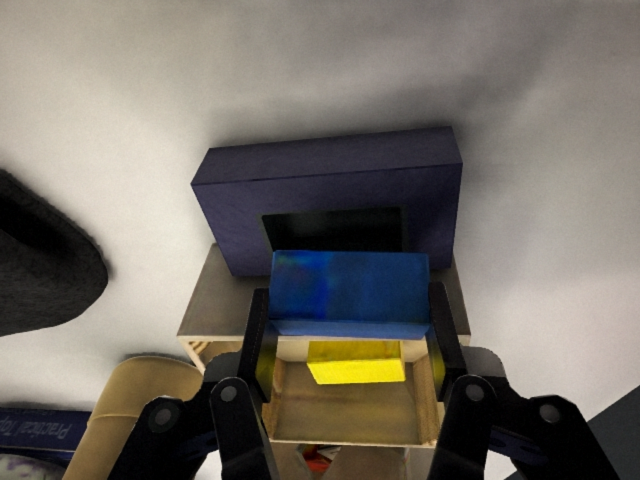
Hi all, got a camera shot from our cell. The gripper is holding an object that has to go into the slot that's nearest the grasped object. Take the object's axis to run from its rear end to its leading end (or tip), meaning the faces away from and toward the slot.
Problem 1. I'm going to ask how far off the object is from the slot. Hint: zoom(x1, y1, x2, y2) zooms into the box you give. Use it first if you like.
zoom(170, 80, 500, 410)
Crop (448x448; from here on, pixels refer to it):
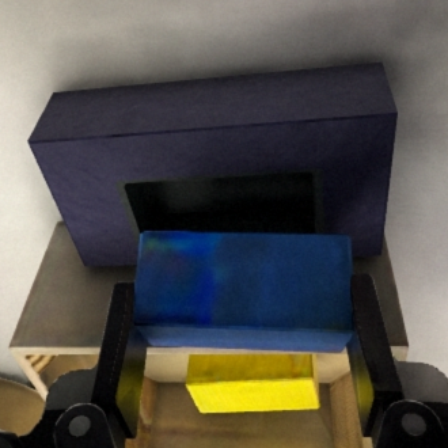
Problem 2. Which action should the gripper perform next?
Swing the object's rear end 22° toward the viewer, pivoting on its leading end. Turn it 4° anticlockwise, as seen from its rear end. Move the object 8 mm to the left. Then guide it straight in.
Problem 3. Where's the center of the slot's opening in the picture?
[222, 212]
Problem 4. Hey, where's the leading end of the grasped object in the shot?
[245, 249]
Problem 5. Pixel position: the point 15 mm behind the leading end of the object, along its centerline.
[243, 297]
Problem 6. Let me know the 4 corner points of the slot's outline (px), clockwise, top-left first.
[122, 183], [315, 171], [316, 239], [143, 246]
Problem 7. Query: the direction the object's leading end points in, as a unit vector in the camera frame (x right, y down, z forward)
[0.06, -0.91, 0.41]
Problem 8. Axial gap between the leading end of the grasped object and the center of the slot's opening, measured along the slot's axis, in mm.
16 mm
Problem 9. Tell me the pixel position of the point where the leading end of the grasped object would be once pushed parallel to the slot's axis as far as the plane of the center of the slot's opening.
[246, 213]
